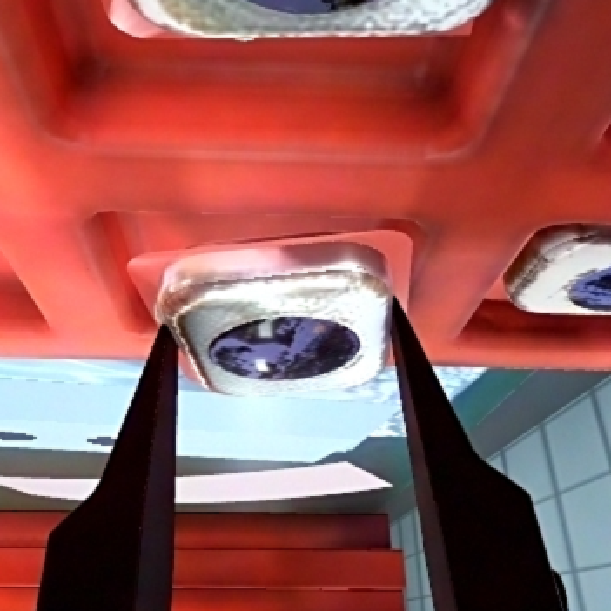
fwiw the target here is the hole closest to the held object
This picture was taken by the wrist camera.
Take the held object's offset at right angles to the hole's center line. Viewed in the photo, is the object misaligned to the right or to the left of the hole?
Right
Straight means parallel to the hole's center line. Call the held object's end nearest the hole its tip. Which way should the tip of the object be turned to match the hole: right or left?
Right
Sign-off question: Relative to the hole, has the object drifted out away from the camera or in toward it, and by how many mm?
In toward the camera, 9.2 mm
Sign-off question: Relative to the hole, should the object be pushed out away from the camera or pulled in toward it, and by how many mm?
Out away from the camera, 9.2 mm
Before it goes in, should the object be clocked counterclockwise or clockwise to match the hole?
clockwise
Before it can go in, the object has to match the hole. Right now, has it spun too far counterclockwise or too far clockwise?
counterclockwise
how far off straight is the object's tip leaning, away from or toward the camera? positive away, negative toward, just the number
+5°
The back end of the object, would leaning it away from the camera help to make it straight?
Yes
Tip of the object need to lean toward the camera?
Yes
